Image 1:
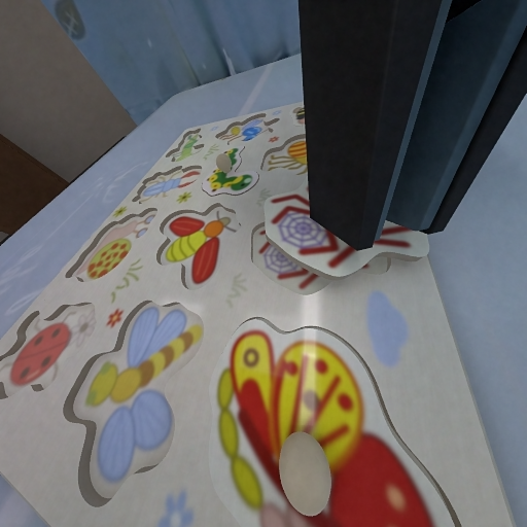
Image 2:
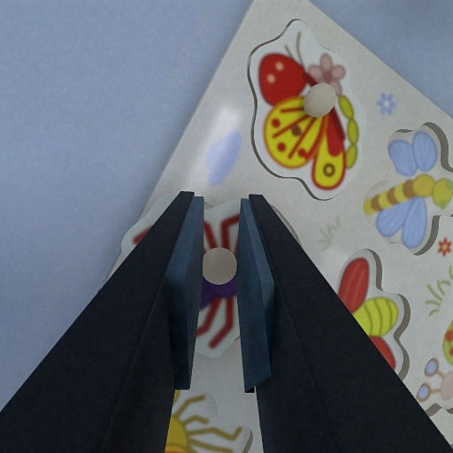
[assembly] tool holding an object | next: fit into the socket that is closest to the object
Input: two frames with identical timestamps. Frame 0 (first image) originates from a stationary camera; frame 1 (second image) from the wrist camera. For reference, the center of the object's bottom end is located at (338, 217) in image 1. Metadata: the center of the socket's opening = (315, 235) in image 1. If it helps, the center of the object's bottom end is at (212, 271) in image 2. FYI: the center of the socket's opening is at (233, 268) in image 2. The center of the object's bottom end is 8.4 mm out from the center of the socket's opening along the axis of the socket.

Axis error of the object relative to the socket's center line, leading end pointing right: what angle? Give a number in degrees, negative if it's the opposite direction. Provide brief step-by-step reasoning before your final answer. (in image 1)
Leading end at (338, 217)
10 mm back along its center line: (347, 198)
If it were straight, that would be at (342, 199)
The difference has a component of 4.5 px right
At about 2.78 px/mm, that's 4.5 / 2.78 = 1.6 mm
Its tail end leans asin(1.6 / 10) = 9° that way, so its leading end points left
Answer: -9
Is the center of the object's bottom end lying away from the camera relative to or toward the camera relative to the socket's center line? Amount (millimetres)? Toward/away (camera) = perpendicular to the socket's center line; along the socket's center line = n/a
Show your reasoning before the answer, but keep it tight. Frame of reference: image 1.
Image 1: leading end at (338, 217), socket at (315, 235)
Image 2: leading end at (212, 271), socket at (233, 268)
Let g be the gap along the axis, d the offset away from image 1's camera, and s the offset to the right in image 1
s ≈ 9.0 mm
In image 1 it looks 8.0 mm out along the axis: 0.63 g + 0.78 d - 0.07 s = 8.0
In image 2 it looks -6.2 mm across the axis (right is positive): -0.97 d - 0.23 s = -6.2
Solving: g = 8.4 mm, d = 4.3 mm
Answer: away, 4.3 mm
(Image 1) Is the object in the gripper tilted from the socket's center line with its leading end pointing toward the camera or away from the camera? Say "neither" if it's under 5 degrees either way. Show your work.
Leading end at (338, 217)
10 mm back along its center line: (347, 198)
If it were straight, that would be at (342, 199)
The difference has a component of 1.0 px away from the camera
At about 1.74 px/mm, that's 1.0 / 1.74 = 0.6 mm
Its tail end leans asin(0.6 / 10) = 3° that way, so its leading end points toward the camera
Answer: neither
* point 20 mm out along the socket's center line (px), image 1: (317, 203)
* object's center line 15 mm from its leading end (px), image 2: (211, 281)
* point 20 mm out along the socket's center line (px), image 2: (246, 282)
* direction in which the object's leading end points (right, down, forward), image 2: [-0.03, -0.01, 1.00]
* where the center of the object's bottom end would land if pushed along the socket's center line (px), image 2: (209, 266)
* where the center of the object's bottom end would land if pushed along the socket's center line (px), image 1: (335, 230)
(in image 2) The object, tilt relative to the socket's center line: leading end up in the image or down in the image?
down
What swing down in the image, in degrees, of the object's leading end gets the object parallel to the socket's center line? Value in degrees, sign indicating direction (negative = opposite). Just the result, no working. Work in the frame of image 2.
-2
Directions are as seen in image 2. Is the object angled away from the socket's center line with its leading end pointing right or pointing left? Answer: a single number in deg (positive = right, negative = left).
10
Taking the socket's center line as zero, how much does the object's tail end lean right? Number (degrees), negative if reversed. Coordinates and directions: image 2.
-10
